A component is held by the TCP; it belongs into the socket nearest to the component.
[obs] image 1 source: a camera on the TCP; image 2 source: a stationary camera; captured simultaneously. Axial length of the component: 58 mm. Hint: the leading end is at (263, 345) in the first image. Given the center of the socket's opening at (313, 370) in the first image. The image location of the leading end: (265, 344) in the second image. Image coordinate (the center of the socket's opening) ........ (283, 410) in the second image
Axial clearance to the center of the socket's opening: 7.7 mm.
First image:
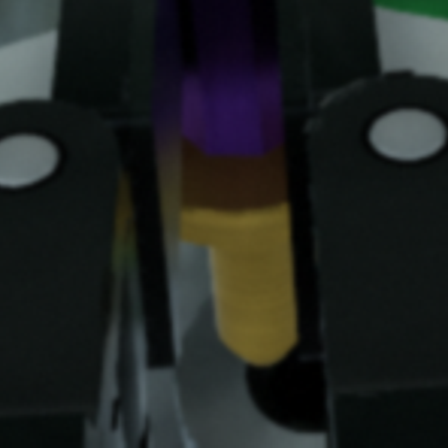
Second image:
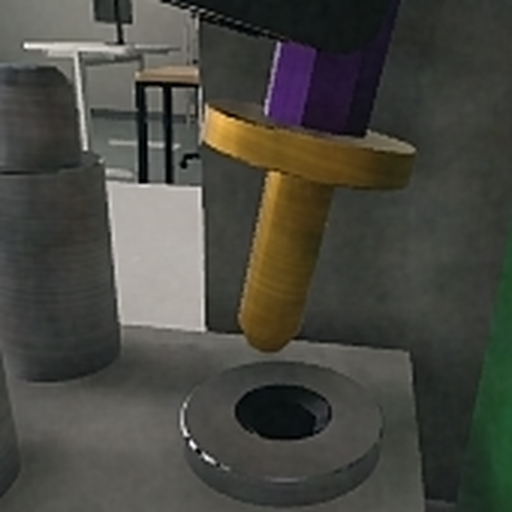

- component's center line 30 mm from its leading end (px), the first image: (240, 90)
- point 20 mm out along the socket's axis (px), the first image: (300, 244)
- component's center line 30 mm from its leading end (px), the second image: (318, 106)
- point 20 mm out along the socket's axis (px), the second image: (288, 265)
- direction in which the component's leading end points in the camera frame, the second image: [-0.22, 0.90, 0.37]
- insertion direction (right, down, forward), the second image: [-0.04, 0.91, 0.41]
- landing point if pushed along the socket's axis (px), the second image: (264, 394)
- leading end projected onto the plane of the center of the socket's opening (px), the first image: (269, 391)

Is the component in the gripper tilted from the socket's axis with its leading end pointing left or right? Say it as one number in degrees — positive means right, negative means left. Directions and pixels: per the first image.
-1

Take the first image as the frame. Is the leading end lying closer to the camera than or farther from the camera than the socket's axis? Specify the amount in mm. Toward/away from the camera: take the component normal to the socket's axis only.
closer, 2 mm

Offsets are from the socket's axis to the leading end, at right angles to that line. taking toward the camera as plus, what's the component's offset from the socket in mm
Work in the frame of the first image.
+2 mm

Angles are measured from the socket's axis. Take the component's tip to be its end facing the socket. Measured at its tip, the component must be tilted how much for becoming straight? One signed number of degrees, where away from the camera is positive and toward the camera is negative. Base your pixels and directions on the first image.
+10°

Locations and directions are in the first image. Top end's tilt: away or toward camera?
away

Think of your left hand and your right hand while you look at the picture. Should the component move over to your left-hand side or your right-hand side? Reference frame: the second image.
It should move over to the right-hand side.

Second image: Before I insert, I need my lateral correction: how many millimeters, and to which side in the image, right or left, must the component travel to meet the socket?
3 mm, right
